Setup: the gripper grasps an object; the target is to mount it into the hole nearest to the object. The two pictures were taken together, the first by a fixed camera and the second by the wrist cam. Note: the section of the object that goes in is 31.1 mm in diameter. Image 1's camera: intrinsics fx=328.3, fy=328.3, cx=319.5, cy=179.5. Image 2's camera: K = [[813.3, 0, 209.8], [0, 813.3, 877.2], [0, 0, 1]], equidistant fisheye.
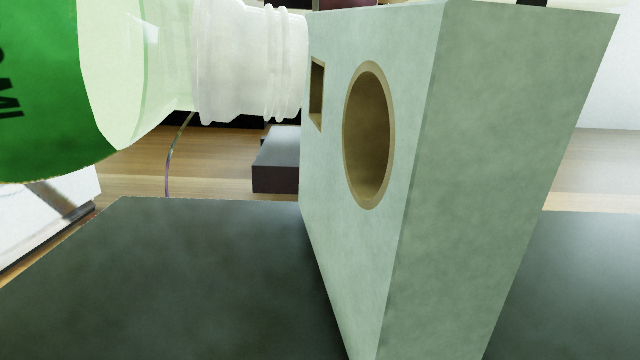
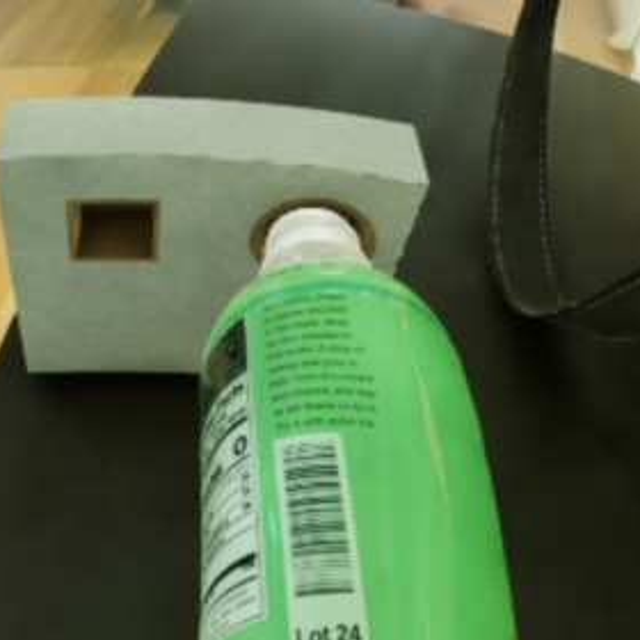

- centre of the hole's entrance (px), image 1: (362, 137)
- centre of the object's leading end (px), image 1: (297, 69)
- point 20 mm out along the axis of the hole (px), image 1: (292, 138)
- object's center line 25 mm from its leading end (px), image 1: (195, 56)
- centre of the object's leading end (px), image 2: (310, 239)
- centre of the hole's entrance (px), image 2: (313, 243)
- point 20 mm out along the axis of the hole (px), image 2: (317, 282)
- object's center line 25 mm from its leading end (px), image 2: (317, 288)
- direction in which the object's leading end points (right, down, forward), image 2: [0.00, -0.99, 0.16]
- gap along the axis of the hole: 18.2 mm
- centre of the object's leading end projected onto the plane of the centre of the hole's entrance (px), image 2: (307, 204)
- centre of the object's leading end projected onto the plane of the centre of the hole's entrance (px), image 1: (363, 71)

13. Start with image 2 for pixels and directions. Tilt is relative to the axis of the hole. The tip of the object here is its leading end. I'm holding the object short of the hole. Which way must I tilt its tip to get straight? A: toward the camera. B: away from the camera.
A

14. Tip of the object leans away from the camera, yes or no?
Yes

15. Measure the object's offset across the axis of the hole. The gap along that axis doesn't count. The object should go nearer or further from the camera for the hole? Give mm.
Further, 17.7 mm.

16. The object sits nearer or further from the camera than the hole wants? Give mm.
Nearer, 17.7 mm.

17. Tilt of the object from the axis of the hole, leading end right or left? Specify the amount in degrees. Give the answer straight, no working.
1° left
